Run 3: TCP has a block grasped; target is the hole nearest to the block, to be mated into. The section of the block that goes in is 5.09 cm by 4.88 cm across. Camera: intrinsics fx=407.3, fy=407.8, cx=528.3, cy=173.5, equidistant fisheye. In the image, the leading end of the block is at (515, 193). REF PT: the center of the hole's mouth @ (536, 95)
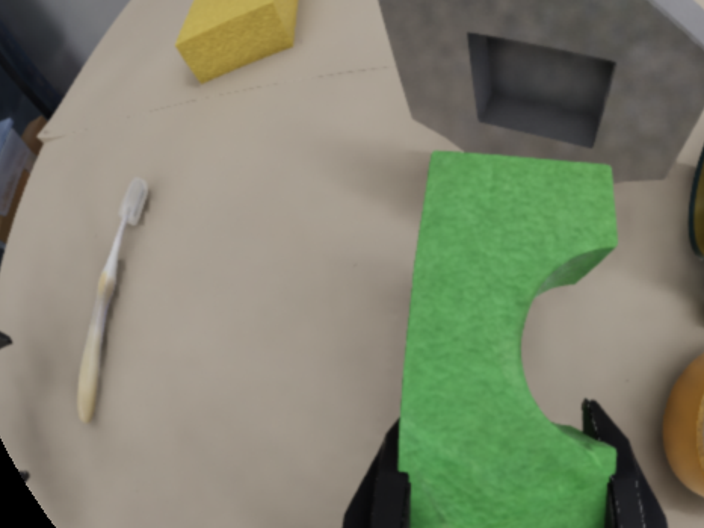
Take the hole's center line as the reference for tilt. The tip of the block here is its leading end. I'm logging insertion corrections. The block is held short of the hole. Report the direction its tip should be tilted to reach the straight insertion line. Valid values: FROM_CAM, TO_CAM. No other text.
FROM_CAM
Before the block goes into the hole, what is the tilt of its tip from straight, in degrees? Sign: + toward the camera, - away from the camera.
+2°
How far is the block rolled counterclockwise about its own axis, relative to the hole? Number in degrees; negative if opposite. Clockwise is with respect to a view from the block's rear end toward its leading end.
-5
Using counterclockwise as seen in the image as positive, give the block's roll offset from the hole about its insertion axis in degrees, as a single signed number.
-5
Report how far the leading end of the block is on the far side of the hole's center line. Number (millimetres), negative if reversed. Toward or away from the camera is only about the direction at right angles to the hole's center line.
2.8
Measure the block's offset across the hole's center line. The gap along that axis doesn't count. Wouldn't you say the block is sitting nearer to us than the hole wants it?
No
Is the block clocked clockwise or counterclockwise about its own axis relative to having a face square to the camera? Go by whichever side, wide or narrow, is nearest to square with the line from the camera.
clockwise
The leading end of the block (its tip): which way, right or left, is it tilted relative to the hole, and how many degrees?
Left, 14°
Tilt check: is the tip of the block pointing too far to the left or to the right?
left
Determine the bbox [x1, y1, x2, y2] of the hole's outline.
[467, 32, 616, 149]
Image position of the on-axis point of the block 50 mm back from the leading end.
(507, 350)
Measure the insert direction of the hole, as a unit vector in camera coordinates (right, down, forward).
[0.26, -0.82, 0.51]
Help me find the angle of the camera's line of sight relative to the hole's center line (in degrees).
49 degrees
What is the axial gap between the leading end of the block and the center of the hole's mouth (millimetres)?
40.2 mm
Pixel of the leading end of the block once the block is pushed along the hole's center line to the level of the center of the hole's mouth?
(545, 103)
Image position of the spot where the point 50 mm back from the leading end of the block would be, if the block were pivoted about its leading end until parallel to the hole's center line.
(466, 341)
